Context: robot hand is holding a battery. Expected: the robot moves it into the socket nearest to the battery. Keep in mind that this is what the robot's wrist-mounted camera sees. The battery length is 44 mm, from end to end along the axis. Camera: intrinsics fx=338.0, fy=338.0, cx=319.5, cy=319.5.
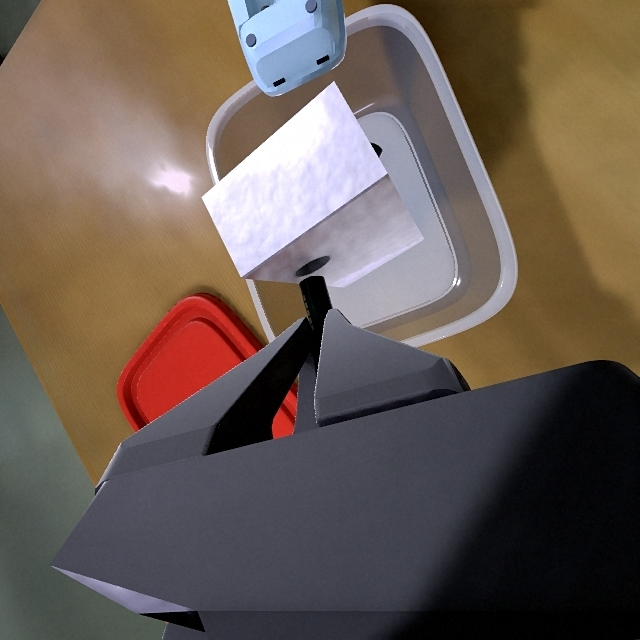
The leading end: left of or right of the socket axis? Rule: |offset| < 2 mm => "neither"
left

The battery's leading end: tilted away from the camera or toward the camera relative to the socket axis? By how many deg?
away, 5 degrees

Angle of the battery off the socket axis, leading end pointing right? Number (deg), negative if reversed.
11

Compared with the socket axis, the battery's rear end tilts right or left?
left

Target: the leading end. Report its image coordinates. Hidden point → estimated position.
[310, 277]

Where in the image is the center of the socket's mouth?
[312, 266]

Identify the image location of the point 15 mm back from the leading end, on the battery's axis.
[320, 313]

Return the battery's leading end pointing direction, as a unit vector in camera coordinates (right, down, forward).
[-0.26, -0.94, 0.21]

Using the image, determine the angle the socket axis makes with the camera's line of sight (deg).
74 degrees

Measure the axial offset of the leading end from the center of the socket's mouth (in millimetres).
3.3 mm

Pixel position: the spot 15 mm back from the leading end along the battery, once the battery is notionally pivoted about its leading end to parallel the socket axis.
[328, 311]

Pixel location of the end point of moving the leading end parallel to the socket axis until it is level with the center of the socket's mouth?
[306, 270]
